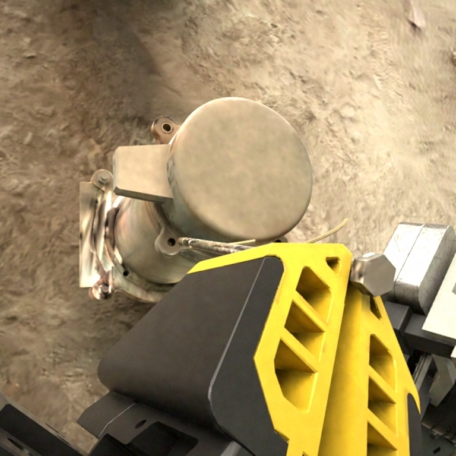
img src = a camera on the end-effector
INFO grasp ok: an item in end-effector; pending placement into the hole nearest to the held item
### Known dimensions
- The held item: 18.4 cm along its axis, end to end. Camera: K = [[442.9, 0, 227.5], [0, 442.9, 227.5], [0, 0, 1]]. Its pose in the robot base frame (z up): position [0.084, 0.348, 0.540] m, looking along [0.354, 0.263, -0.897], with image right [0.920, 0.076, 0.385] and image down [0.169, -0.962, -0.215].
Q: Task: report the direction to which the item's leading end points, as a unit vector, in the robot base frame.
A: [-0.01, 0.23, -0.97]
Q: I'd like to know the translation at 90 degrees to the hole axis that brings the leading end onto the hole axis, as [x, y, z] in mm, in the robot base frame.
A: [0.5, 4.7, 0.0]
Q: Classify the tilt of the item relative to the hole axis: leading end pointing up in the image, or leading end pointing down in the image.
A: Up
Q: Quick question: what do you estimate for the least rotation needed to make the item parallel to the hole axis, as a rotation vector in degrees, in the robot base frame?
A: [-13, 0, 0]
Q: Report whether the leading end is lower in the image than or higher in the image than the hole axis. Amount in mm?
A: Lower, 4.6 mm
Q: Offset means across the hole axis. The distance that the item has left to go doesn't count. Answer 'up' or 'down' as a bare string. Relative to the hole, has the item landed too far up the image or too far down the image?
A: down
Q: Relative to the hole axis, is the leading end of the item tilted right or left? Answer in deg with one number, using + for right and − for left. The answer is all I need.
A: 1
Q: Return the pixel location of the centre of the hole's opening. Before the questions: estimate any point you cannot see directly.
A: (171, 242)
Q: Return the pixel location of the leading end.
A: (181, 241)
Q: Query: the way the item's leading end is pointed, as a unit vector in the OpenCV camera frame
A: [-0.36, -0.02, 0.93]
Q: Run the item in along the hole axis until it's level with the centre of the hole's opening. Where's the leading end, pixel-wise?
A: (170, 248)
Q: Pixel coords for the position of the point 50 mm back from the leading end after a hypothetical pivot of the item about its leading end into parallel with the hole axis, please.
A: (208, 223)
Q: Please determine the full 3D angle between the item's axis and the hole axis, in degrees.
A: 13 degrees
